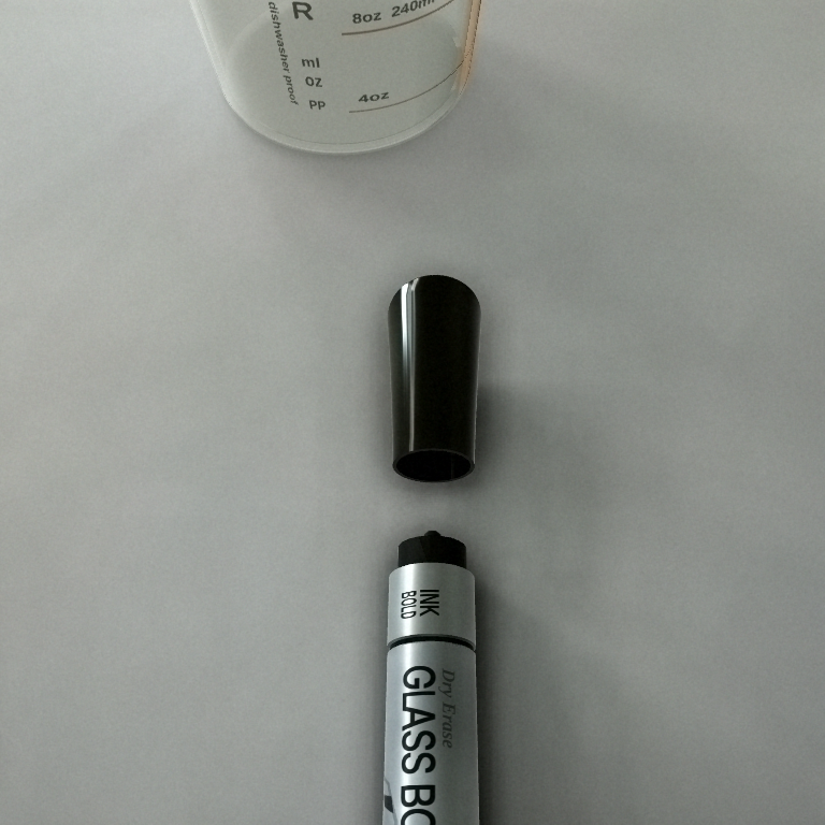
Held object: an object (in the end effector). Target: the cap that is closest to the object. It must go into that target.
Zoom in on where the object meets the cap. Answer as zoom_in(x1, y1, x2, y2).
zoom_in(280, 405, 700, 825)
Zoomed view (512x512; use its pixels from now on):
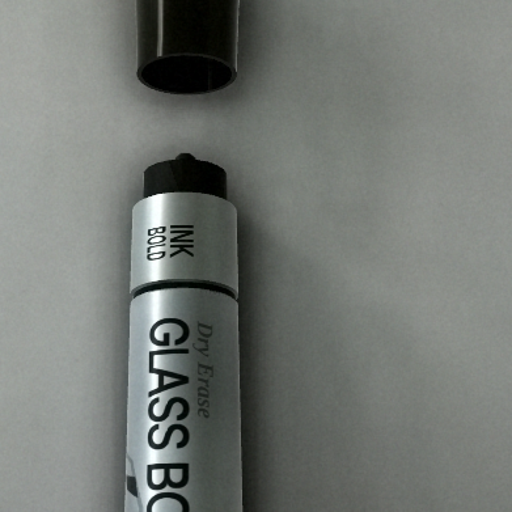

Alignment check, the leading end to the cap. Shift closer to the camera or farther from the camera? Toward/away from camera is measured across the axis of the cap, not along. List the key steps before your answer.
Leading end at (185, 153), cap at (186, 74)
Gap along the axis ≈ 11.6 mm
Pushed straight in, it lands at (185, 86)
Its miss has a component of 11.9 px farther from the camera
Scale that way ≈ 2.5 px/mm
Offset = 11.9 / 2.5 = 4.8 mm
So: Closer

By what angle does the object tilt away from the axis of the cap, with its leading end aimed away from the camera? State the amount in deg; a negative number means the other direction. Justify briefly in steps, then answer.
If it were straight, the object would be seen about 70° from end-on
It's seen about 66° from end-on
Its tail end leans 70 - 66 = 4° closer to the camera, so its leading end points farther from the camera
So: 4

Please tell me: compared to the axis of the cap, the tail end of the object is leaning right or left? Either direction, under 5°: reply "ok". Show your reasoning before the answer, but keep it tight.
Leading end at (185, 153)
30 mm back along its center line: (184, 343)
If it were straight, that would be at (184, 346)
The difference has a component of 0.2 px right
At about 6.83 px/mm, that's 0.2 / 6.83 = 0.0 mm
Its tail end leans asin(0.0 / 30) = 0° that way
So: ok
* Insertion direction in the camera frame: [0.01, -0.89, 0.46]
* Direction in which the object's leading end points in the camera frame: [0.01, -0.86, 0.52]
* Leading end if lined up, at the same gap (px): (186, 142)
